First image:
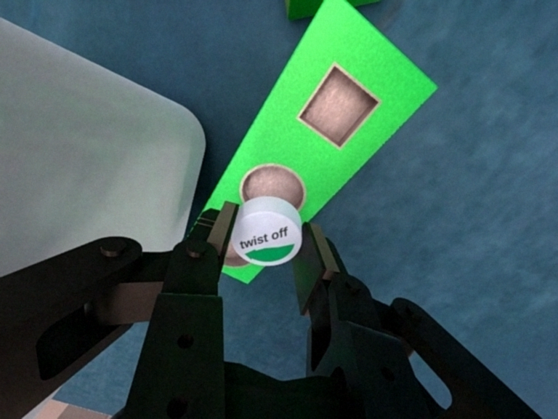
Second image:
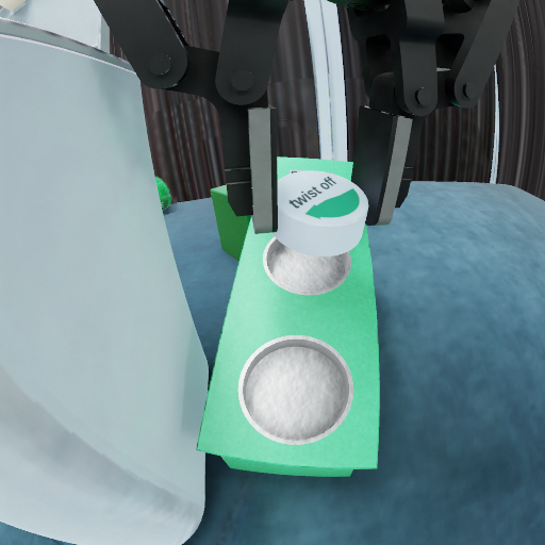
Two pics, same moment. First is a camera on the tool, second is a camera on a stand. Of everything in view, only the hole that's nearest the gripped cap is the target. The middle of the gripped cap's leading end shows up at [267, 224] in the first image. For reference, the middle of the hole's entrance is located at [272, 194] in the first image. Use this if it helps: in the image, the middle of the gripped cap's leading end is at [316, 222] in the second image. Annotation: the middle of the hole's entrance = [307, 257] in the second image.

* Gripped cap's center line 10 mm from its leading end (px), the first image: [266, 238]
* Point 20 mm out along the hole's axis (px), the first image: [268, 215]
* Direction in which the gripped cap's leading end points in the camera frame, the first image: [0.00, -0.55, 0.83]
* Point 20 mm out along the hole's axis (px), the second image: [310, 222]
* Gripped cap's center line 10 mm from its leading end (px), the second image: [319, 199]
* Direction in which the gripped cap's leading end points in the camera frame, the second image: [-0.02, 0.65, 0.76]
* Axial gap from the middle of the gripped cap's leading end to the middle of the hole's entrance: 23 mm
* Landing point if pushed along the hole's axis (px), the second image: [311, 263]
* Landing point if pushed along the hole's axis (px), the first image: [272, 199]
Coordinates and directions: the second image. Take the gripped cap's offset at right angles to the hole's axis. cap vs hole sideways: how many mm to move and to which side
2 mm, left
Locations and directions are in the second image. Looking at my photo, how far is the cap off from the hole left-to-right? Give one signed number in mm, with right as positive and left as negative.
+2 mm
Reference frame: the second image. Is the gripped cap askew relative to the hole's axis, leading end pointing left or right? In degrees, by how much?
Left, 3°
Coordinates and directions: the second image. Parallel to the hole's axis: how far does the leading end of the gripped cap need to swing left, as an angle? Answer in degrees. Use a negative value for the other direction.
-3
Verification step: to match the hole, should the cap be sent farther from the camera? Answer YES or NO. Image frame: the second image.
YES
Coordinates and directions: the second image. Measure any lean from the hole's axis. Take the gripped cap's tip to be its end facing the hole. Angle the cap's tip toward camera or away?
away
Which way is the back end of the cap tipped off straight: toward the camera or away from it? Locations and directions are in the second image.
The back end is tipped away from the camera.
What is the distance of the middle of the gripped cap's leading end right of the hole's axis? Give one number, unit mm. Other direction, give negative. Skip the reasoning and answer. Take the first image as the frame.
1
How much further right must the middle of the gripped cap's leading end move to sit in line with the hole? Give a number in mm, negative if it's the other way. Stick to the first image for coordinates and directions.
-1
